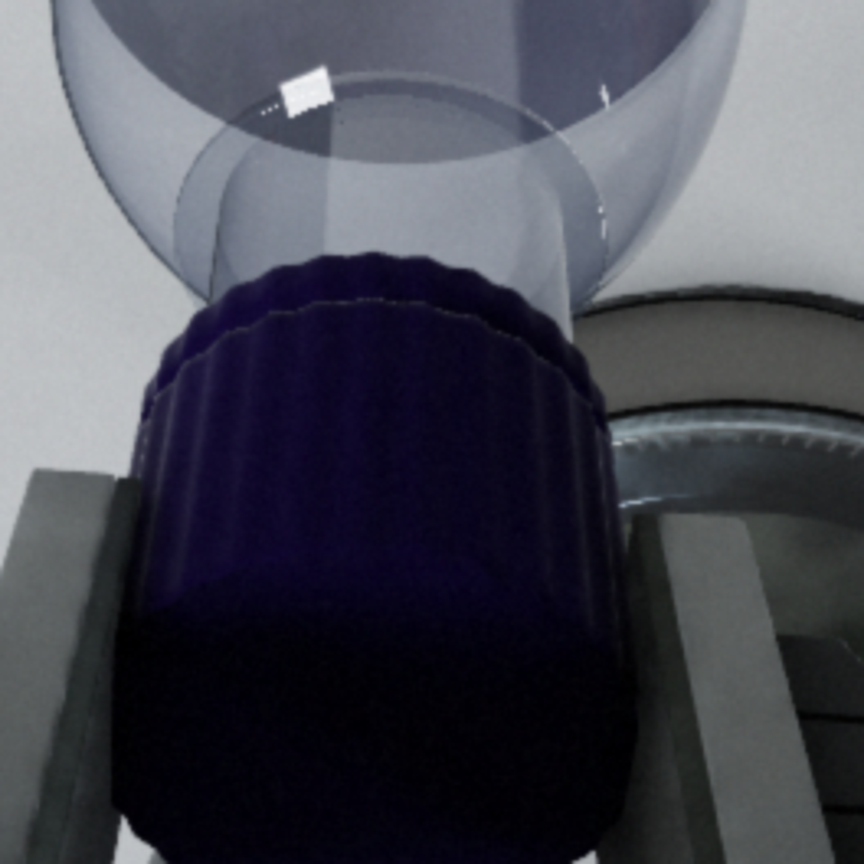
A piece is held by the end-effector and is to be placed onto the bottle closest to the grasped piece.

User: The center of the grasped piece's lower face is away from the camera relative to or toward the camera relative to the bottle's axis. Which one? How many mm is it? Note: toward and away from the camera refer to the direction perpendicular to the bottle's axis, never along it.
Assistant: toward, 0.1 mm
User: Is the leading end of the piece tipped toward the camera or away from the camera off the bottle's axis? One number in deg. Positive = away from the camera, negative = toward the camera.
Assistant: 7
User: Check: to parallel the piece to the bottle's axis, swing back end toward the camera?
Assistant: no
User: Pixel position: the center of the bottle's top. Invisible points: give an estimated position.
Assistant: x=389, y=253
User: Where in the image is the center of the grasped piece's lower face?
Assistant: x=374, y=436
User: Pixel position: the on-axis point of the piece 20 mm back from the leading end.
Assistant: x=365, y=683
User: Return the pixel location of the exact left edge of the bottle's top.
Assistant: x=170, y=247
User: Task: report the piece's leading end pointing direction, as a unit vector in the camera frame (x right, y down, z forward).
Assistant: [0.04, -0.51, 0.86]
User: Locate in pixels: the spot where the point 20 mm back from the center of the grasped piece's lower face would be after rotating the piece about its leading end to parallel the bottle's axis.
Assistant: x=365, y=713
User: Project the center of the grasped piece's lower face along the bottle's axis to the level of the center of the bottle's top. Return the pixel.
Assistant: x=379, y=252
